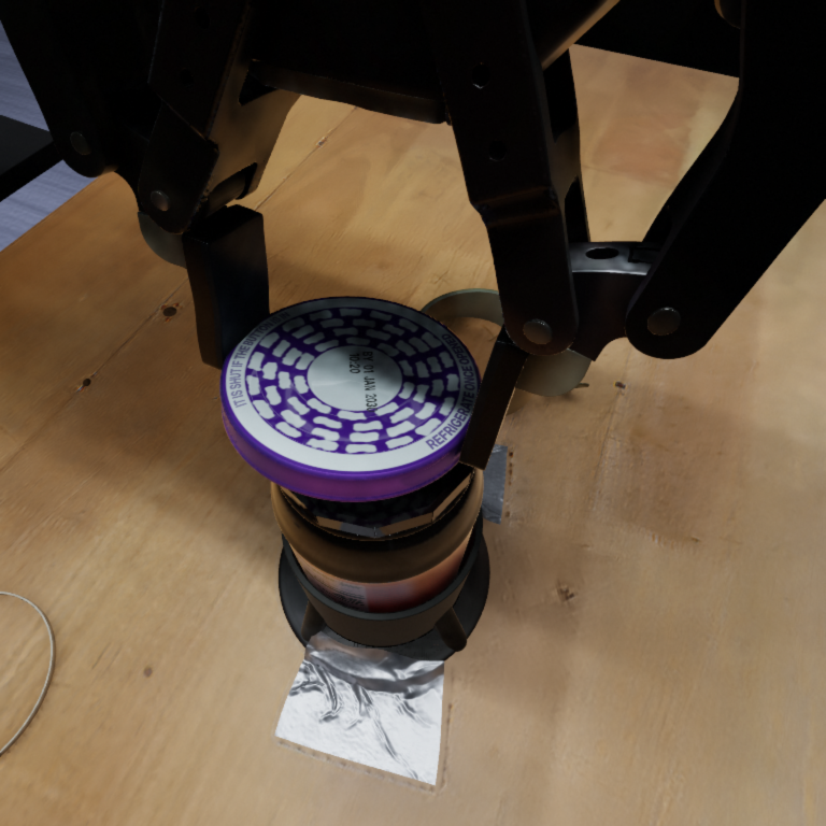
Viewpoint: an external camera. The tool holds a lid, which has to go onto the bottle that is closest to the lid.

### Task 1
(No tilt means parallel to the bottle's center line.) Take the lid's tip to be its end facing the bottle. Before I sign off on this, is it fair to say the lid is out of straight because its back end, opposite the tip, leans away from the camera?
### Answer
Yes
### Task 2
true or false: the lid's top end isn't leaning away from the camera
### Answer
false
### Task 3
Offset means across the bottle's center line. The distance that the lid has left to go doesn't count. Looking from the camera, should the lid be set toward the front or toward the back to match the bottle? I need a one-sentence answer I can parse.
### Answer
It should be set toward the front.
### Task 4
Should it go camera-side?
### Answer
Yes.
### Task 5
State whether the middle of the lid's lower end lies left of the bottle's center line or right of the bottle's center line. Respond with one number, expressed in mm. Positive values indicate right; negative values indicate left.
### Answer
-4.5
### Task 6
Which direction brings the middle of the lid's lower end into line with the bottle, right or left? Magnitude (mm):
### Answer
Right, 4.5 mm
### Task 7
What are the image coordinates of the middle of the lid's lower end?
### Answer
[354, 395]
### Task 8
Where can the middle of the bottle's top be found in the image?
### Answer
[374, 426]
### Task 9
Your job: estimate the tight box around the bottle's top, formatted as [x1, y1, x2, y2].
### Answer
[268, 347, 477, 528]
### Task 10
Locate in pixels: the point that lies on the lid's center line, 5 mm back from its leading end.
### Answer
[355, 382]
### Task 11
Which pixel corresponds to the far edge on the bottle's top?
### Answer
[364, 345]
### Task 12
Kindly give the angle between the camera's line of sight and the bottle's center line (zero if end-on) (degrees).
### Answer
31°
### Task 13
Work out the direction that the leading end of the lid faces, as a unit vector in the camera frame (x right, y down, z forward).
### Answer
[-0.10, 0.67, 0.73]
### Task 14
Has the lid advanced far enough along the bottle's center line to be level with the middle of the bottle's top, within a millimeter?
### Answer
No
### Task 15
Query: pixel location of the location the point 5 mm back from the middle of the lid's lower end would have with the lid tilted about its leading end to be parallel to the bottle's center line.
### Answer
[353, 384]
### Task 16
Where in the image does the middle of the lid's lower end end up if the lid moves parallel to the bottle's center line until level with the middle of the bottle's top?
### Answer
[358, 420]
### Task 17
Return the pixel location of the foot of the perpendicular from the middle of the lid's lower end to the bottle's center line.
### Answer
[372, 401]
